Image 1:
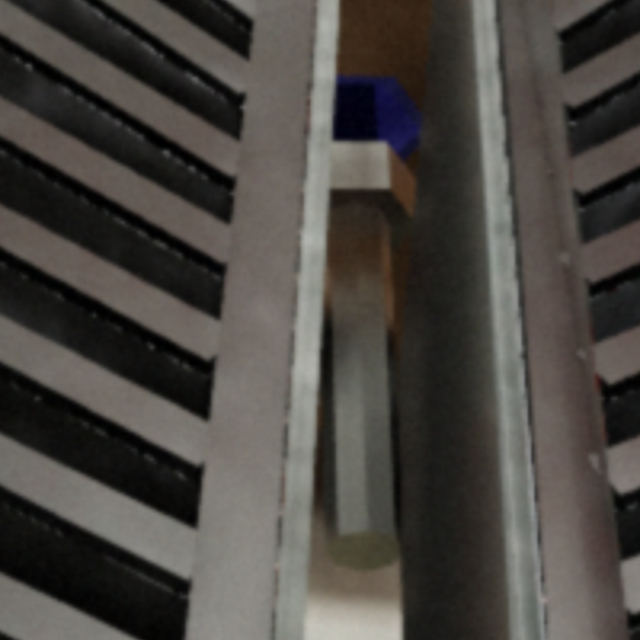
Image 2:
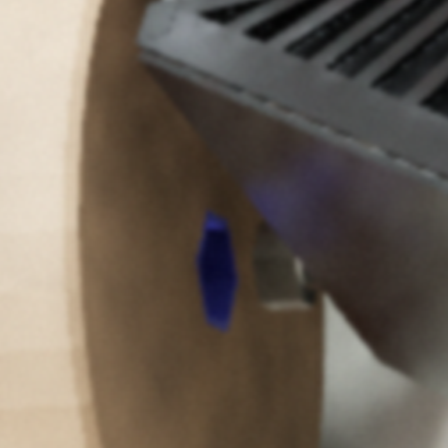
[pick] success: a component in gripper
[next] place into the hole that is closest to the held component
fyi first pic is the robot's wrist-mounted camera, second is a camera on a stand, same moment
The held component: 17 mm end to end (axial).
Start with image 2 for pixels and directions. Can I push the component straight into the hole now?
Yes. It's lined up and straight, so push it straight in.
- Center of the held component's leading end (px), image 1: (351, 178)
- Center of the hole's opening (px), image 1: (344, 129)
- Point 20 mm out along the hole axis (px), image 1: (358, 553)
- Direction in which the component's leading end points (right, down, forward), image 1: [0.00, -0.77, 0.64]
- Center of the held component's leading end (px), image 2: (265, 265)
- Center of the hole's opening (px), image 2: (217, 271)
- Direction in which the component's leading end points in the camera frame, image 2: [-0.96, 0.04, 0.27]
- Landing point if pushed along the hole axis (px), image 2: (218, 268)
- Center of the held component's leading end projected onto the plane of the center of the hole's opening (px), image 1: (349, 128)
